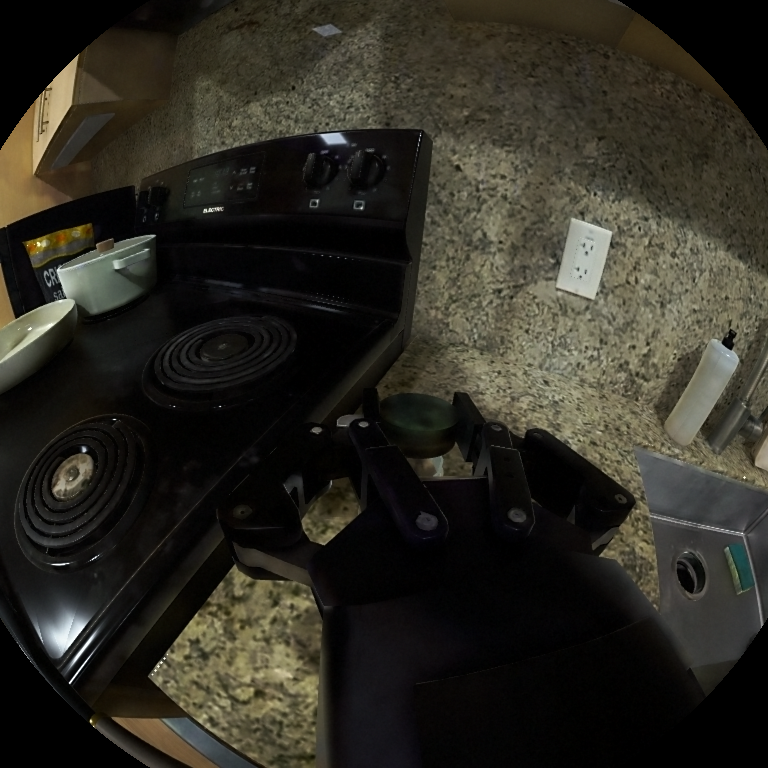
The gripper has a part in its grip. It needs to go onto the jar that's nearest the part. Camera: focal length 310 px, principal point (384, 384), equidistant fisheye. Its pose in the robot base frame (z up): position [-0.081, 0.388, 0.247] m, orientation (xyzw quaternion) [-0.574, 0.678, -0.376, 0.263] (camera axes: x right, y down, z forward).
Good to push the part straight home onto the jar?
Not yet. Swing the part's back end 3° to the right and 15° nearer to the camera, pivoting on its bottom. Then guide it straight on.
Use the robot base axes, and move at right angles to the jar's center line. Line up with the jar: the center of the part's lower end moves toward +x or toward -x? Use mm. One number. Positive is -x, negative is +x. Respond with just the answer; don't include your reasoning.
0
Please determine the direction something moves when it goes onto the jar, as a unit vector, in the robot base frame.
[0.00, 0.00, -1.00]
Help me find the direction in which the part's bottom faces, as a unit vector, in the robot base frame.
[-0.26, 0.05, -0.97]
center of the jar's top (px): (410, 457)
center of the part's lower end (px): (414, 435)
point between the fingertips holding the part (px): (413, 406)
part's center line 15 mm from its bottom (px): (418, 410)
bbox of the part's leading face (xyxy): [373, 417, 455, 459]
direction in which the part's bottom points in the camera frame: [-0.07, 0.94, 0.35]
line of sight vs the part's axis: 61°
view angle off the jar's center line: 42°
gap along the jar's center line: 18 mm
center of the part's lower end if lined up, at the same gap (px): (414, 435)
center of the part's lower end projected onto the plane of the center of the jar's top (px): (410, 457)
